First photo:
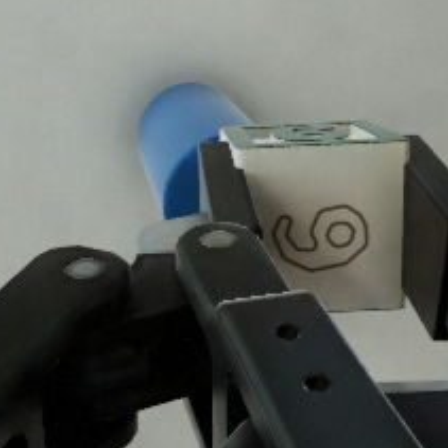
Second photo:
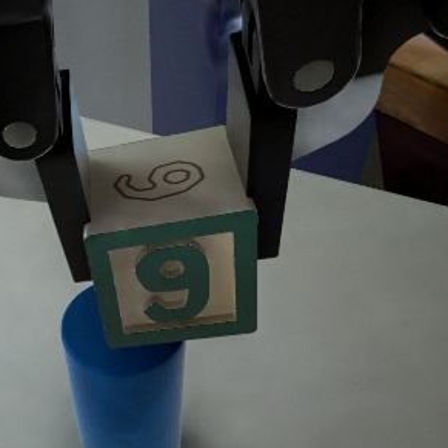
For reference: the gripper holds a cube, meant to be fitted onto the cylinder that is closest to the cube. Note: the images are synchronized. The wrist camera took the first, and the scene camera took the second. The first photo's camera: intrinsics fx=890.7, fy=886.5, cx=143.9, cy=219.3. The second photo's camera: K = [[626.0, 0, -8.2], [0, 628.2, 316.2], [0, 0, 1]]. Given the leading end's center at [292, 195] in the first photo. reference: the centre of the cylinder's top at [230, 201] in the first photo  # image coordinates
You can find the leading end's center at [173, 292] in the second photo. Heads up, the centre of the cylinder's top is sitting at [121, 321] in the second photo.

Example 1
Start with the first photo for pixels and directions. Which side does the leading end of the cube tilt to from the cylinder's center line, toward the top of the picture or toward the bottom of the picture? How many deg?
6 deg down
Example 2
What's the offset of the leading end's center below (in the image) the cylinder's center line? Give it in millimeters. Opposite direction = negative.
-2.9
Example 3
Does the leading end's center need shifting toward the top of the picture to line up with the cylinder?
no
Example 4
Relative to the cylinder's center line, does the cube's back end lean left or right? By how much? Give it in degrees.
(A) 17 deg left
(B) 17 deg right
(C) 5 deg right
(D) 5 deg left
D
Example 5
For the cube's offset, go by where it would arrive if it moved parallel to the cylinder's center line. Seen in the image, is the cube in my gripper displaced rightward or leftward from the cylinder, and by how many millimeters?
Rightward, 11.5 mm
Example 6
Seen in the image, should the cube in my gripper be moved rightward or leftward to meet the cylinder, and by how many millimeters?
Leftward, 11.5 mm
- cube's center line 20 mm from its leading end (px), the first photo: [312, 217]
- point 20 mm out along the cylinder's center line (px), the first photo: [251, 234]
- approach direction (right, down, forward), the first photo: [-0.11, -0.33, 0.94]
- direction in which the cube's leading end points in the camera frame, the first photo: [-0.01, -0.23, 0.97]
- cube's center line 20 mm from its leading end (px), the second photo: [165, 219]
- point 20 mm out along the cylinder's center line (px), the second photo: [117, 261]
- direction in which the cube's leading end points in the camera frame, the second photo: [0.27, 0.71, 0.66]
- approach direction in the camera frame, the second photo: [0.20, 0.63, 0.75]
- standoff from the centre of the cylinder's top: 6.1 mm
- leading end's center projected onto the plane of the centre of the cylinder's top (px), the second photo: [172, 309]
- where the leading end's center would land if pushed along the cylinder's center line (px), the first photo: [285, 186]
